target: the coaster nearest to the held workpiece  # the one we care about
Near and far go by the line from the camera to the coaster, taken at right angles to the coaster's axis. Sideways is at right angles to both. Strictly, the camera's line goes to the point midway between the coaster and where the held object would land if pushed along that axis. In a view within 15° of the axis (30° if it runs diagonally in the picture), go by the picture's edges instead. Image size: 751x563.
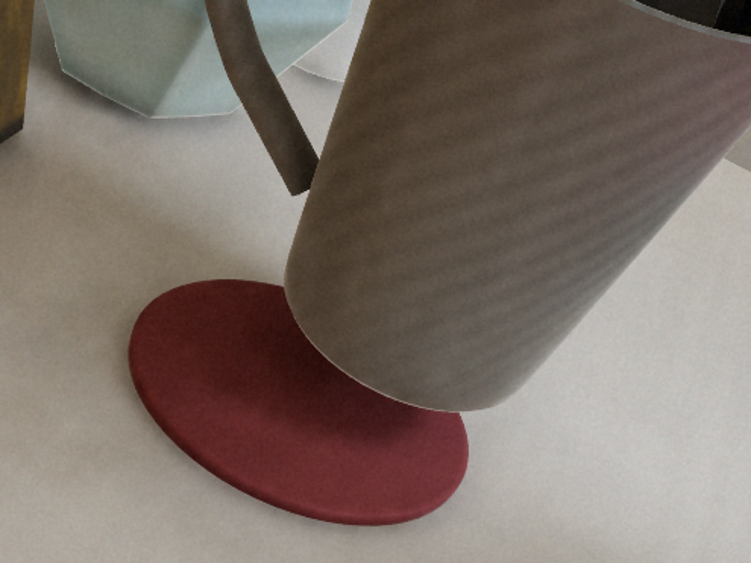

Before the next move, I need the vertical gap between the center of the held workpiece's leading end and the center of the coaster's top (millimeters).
20.7 mm
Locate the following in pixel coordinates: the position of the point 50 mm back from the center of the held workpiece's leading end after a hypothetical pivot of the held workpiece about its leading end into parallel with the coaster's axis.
[498, 144]
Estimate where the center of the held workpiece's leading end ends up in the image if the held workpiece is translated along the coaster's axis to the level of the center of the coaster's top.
[368, 390]
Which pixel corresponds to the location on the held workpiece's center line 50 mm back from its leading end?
[499, 151]
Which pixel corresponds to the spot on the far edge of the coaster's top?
[347, 308]
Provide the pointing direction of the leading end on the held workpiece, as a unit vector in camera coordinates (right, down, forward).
[-0.30, 0.64, 0.71]
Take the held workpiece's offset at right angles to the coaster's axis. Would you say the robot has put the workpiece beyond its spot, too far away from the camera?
Yes
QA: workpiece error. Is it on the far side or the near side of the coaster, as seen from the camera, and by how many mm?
Far side, 12.7 mm
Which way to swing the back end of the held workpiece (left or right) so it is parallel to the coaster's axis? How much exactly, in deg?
left, 1°
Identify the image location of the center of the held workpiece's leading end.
[403, 325]
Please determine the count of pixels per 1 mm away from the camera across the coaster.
2.2
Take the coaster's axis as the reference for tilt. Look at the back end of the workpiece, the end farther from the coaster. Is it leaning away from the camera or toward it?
Toward it
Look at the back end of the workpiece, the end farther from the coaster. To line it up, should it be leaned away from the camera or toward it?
Away
